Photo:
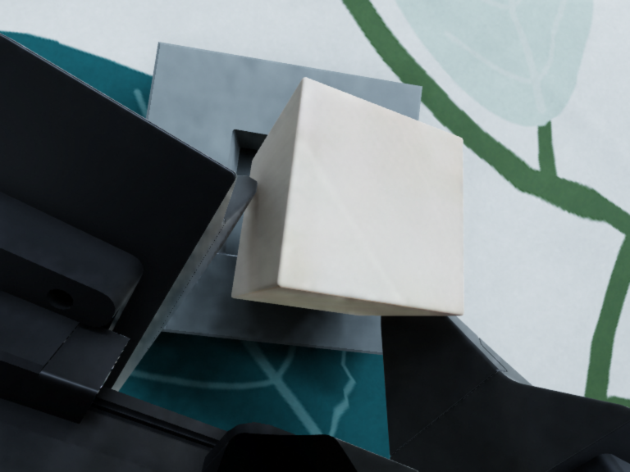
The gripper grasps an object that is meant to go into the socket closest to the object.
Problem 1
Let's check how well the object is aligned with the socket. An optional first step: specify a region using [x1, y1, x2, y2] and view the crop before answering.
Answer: [150, 0, 530, 380]
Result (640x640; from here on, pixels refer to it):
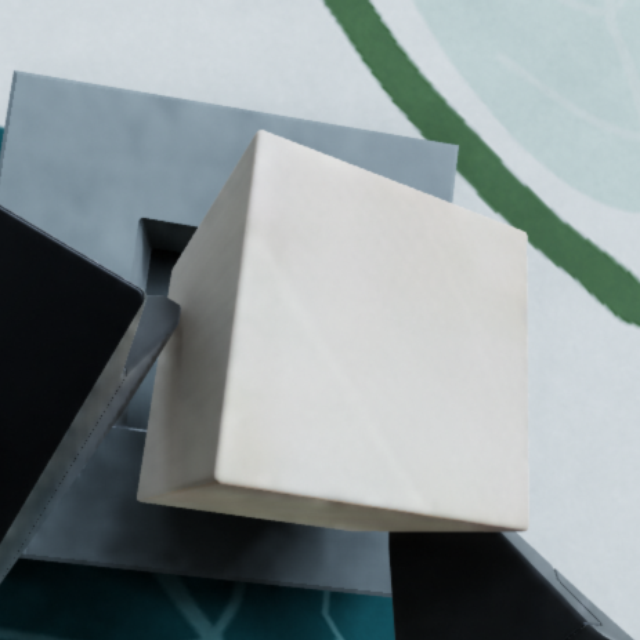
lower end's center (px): (264, 402)
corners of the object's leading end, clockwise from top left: (171, 269), (368, 321), (354, 531), (134, 505)
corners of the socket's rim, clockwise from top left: (139, 217), (343, 248), (318, 455), (108, 429)
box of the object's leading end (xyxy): [134, 269, 368, 531]
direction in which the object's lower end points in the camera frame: [-0.39, 0.19, 0.90]
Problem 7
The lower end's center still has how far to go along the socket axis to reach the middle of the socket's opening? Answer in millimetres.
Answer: Hard to tell when looking along the axis: probably 0 to 15 mm. A side view would settle it.
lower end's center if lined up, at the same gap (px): (229, 327)
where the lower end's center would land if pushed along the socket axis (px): (261, 405)
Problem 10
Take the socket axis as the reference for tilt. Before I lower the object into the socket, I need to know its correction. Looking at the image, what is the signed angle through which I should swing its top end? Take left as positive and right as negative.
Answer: 18°
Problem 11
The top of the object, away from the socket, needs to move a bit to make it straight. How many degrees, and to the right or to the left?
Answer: 18° to the left
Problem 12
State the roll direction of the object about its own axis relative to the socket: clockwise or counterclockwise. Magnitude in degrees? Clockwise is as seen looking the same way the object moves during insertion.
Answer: 1° clockwise
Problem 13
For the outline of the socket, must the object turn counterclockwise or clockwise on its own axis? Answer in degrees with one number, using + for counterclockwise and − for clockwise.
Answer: 1
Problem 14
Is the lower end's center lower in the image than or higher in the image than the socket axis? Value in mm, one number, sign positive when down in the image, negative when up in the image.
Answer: 16.4
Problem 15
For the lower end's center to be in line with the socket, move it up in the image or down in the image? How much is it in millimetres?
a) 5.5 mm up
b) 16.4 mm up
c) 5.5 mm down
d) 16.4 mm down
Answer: b
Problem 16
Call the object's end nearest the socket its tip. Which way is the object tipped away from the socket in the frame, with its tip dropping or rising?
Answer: dropping
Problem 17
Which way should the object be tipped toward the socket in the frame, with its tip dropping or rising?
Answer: rising
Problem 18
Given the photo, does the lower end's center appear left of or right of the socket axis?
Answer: right
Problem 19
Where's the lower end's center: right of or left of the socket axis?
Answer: right
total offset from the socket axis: 18.1 mm
